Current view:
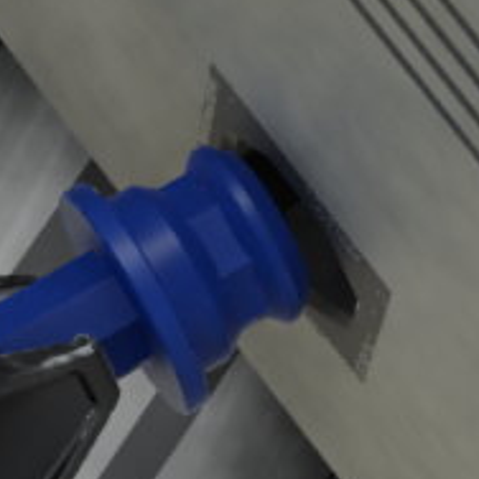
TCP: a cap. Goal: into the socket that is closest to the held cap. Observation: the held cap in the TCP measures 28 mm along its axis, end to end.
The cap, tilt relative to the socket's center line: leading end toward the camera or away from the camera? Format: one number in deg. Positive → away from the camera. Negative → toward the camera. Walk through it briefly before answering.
If it were straight, the cap would be seen about 75° from end-on
It's seen about 80° from end-on
Its tail end leans 80 - 75 = 5° away from the camera, so its leading end points toward the camera
Answer: -5
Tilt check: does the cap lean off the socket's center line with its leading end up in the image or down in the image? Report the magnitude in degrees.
Down, 4°
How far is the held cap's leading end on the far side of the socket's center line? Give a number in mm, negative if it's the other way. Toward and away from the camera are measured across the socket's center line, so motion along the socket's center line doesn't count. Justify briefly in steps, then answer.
Leading end at (268, 221), socket at (289, 230)
Gap along the axis ≈ 3.3 mm
Pushed straight in, it lands at (298, 201)
Its miss has a component of 24.1 px toward the camera
Scale that way ≈ 2.87 px/mm
Offset = 24.1 / 2.87 = 8.4 mm
Answer: -8.4
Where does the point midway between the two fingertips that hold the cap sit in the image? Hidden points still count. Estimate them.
(88, 332)
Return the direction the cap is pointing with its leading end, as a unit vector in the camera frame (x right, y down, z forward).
[0.86, -0.49, 0.17]
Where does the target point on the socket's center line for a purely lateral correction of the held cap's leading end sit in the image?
(260, 250)
